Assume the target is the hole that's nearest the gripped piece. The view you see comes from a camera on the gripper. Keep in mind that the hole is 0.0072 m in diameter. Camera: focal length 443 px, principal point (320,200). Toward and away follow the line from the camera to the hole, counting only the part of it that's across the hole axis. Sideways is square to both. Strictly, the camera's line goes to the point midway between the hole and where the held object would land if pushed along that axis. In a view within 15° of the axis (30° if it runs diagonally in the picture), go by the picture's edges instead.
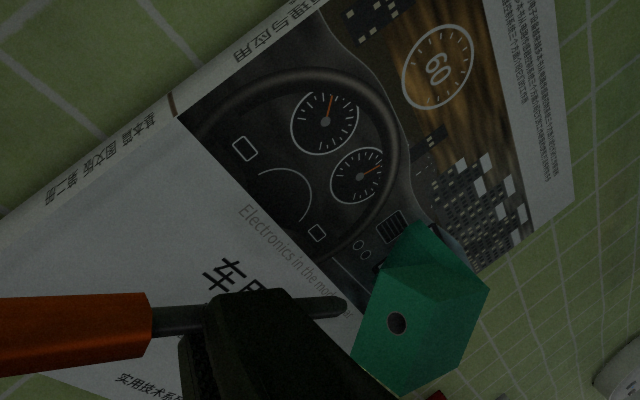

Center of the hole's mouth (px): (396,323)
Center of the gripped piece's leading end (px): (342,305)
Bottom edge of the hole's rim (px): (399,334)
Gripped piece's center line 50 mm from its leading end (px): (185,319)
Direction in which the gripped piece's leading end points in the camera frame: [0.70, 0.11, 0.71]
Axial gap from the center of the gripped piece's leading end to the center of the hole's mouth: 29.0 mm
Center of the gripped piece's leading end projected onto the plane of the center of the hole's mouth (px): (395,295)
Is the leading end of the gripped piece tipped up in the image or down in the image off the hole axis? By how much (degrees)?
Down, 3.9°
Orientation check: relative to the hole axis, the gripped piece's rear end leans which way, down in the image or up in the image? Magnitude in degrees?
Up, 3.9°
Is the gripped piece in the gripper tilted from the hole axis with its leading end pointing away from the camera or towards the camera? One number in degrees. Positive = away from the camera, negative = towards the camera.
-1.6
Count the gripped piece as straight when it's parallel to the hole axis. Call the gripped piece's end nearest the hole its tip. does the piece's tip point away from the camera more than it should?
no
